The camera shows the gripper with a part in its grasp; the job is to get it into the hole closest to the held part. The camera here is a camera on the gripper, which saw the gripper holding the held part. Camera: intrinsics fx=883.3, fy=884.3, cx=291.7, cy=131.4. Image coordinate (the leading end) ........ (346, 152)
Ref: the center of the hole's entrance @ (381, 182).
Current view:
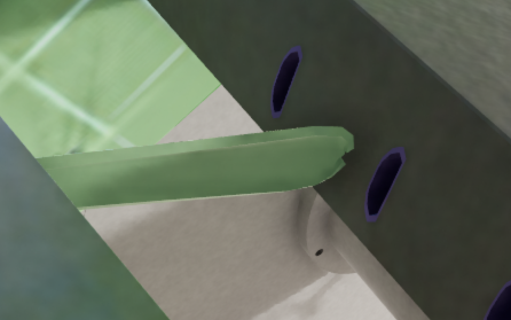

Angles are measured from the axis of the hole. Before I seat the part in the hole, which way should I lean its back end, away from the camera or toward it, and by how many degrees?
Away from the camera, by 3 degrees.
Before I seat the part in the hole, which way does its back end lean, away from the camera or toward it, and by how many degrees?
Toward the camera, by 3 degrees.
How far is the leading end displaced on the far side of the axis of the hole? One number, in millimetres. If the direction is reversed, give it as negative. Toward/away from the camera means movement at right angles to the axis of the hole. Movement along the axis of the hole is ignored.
-1.5
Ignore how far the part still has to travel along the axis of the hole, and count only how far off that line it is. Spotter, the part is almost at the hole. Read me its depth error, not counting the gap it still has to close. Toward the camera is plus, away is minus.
+1.5 mm
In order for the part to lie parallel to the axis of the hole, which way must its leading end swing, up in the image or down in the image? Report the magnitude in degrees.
4° up
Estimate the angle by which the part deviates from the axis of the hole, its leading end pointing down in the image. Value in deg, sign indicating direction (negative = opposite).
4
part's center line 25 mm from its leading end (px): (243, 163)
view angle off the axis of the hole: 46°
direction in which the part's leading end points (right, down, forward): [0.75, -0.06, 0.66]
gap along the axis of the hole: 9.0 mm
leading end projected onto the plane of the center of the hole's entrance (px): (379, 146)
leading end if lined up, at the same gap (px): (348, 190)
